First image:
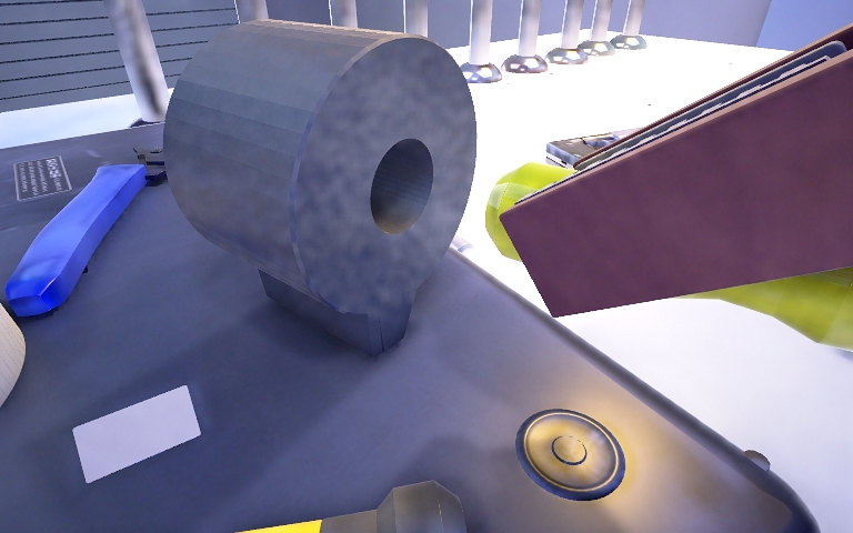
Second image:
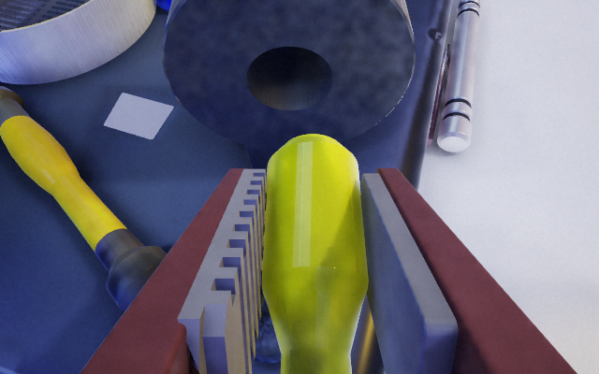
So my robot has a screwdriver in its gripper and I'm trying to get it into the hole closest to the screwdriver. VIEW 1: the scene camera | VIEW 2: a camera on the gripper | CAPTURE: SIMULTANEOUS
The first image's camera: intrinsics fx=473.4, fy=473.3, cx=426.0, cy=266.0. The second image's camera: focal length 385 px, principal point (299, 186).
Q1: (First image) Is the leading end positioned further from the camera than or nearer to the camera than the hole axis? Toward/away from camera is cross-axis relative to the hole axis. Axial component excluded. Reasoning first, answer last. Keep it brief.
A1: The first image: leading end at (501, 206), hole at (404, 187)
The second image: leading end at (311, 153), hole at (289, 81)
Let g be the gap along the axis, d the offset away from the first image's camera, and s the offset downward in the first image
s ≈ -2.3 mm
In the first image it looks 19.5 mm out along the axis: 0.8 g + 0.59 d + 0.01 s = 19.5
In the second image it looks 4.6 mm across the axis (right is positive): 0.88 d - 0.47 s = 4.6
Solving: g = 21.5 mm, d = 4.0 mm
=> Further
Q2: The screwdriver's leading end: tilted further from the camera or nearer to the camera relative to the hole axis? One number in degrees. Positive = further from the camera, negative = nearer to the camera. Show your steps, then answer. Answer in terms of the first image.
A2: If it were straight, the screwdriver would be seen about 65° from end-on
It's seen about 63° from end-on
Its back end leans 65 - 63 = 2° nearer to the camera, so its leading end points further from the camera
=> +2
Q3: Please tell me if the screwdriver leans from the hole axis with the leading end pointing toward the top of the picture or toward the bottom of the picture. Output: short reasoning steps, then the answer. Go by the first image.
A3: Leading end at (501, 206)
50 mm back along its center line: (813, 287)
If it were straight, that would be at (806, 298)
The difference has a component of 12.6 px toward the top of the picture
At about 7.22 px/mm, that's 12.6 / 7.22 = 1.7 mm
Its back end leans asin(1.7 / 50) = 2° that way, so its leading end points toward the bottom of the picture
=> Down
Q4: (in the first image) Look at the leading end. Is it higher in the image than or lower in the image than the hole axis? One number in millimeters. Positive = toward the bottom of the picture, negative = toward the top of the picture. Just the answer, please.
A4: -2.3
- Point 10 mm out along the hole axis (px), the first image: (441, 199)
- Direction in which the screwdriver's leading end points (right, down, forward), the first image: [-0.78, -0.30, 0.54]
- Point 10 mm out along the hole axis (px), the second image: (290, 113)
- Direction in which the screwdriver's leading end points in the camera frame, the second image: [0.00, -0.84, 0.54]
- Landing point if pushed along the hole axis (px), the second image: (309, 81)
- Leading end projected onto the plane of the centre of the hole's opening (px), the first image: (417, 180)
